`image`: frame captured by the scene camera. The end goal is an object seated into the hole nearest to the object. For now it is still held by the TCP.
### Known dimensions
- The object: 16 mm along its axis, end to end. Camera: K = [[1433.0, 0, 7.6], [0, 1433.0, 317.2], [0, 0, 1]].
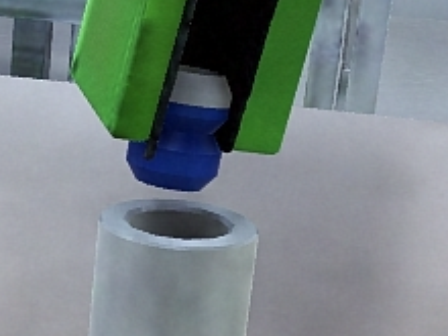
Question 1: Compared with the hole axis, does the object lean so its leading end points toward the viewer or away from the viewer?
Toward

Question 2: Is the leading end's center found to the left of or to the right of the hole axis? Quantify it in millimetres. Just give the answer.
Left, 2.0 mm

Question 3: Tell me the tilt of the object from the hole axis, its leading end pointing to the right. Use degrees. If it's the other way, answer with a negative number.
-4.9

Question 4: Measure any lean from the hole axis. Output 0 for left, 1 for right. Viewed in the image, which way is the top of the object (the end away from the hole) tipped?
1

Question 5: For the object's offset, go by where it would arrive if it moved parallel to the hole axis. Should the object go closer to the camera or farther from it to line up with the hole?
Closer

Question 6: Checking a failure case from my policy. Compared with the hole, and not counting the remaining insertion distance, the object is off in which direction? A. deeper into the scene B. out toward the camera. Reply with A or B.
A
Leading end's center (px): (168, 183)
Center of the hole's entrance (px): (178, 221)
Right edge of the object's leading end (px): (209, 190)
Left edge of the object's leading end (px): (127, 175)
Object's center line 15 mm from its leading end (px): (188, 76)
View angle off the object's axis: 80.1 deg
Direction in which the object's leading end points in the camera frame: [-0.16, 0.95, 0.28]
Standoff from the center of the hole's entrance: 4.0 mm
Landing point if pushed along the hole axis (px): (165, 210)
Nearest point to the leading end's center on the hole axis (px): (181, 194)
